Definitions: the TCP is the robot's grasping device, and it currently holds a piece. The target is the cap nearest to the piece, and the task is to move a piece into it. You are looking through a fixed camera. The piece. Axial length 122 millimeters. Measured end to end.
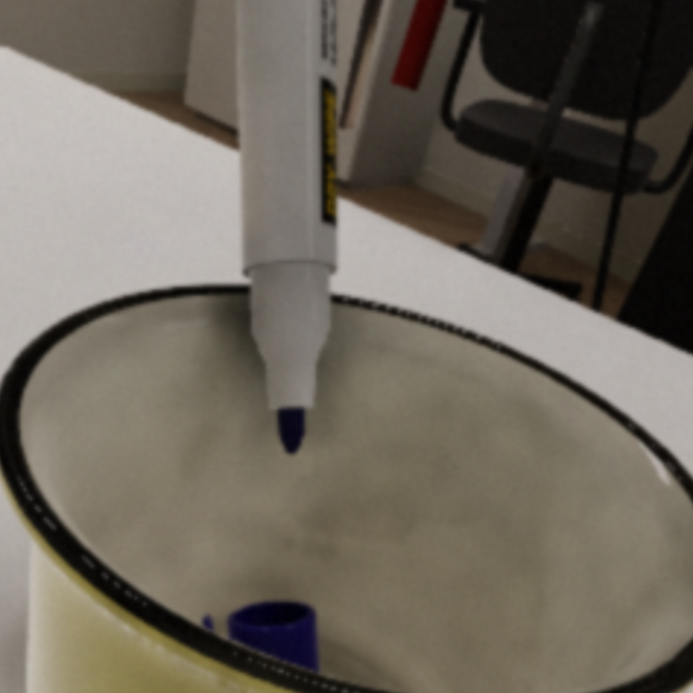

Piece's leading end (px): (292, 455)
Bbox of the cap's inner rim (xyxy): [233, 602, 308, 626]
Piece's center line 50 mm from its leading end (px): (287, 123)
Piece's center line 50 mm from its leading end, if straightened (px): (266, 109)
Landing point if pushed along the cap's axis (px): (303, 610)

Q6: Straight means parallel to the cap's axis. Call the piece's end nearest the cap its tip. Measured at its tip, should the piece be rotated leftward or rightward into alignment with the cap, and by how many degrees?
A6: Rightward, 4°

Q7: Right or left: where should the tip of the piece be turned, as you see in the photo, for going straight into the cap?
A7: right

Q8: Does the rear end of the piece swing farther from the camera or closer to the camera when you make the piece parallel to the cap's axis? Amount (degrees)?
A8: Closer, 8°

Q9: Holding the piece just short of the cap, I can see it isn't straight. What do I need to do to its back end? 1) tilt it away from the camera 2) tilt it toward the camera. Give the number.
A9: 2
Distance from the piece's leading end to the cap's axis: 5.7 mm
